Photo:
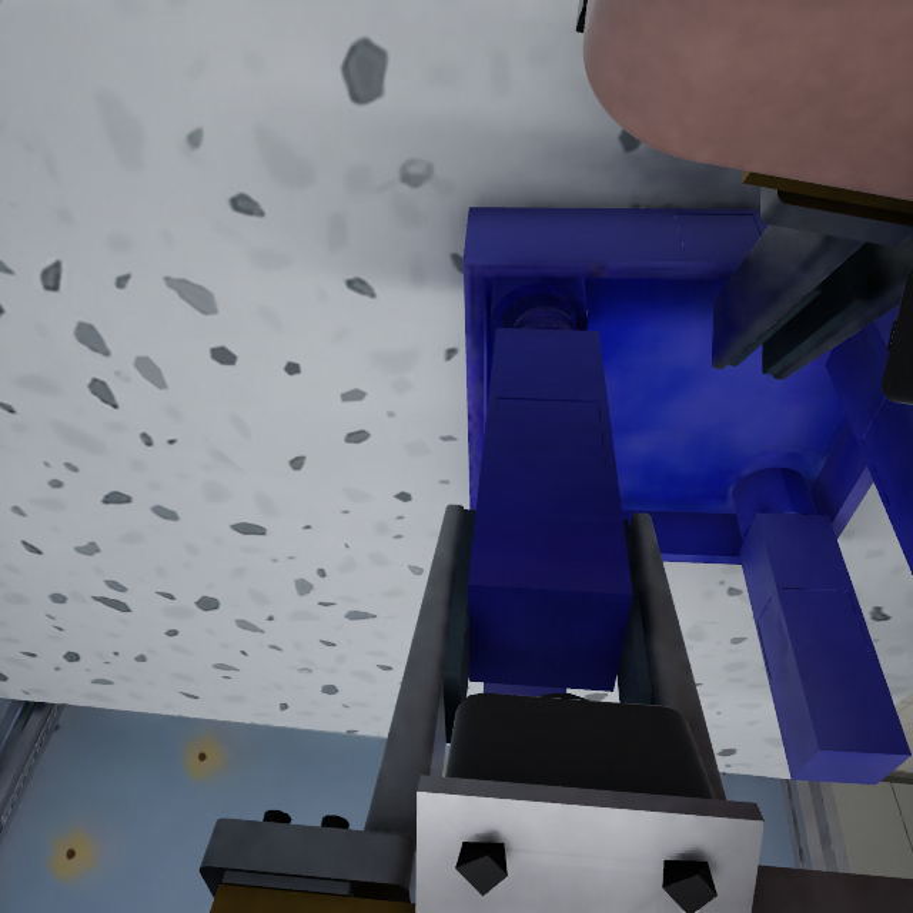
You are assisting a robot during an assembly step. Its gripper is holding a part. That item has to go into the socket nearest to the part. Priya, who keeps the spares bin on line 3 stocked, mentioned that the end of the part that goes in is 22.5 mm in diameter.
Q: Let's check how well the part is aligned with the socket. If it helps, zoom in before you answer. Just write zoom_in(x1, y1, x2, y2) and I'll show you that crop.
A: zoom_in(370, 210, 690, 530)
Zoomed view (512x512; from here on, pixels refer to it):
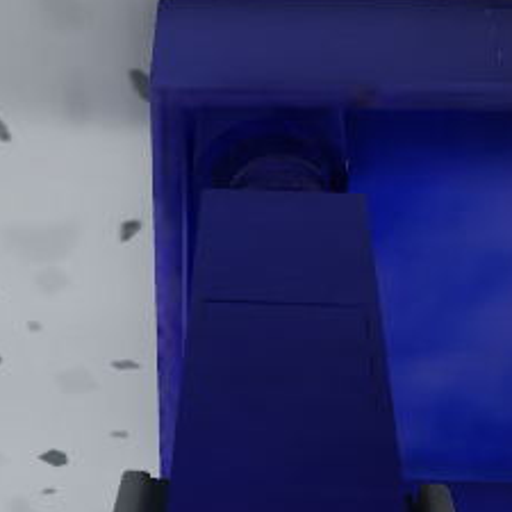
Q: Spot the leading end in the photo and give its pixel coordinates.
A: (278, 197)
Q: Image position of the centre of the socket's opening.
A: (269, 183)
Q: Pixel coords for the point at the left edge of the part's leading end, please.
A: (228, 199)
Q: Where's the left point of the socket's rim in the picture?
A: (210, 185)
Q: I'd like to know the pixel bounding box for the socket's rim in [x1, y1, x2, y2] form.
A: [209, 133, 330, 229]
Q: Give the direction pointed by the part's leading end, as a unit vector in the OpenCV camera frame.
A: [0.09, -0.61, 0.79]
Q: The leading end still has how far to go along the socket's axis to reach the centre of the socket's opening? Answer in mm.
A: 4.8 mm
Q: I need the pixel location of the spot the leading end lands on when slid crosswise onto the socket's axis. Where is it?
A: (270, 197)
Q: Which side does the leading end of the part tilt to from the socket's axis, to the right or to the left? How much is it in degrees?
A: 0 deg
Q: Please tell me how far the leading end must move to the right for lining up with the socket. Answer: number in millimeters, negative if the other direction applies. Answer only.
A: -1.8
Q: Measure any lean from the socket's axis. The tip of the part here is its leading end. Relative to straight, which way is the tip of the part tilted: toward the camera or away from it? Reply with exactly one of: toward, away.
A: away
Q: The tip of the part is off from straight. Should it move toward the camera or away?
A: toward
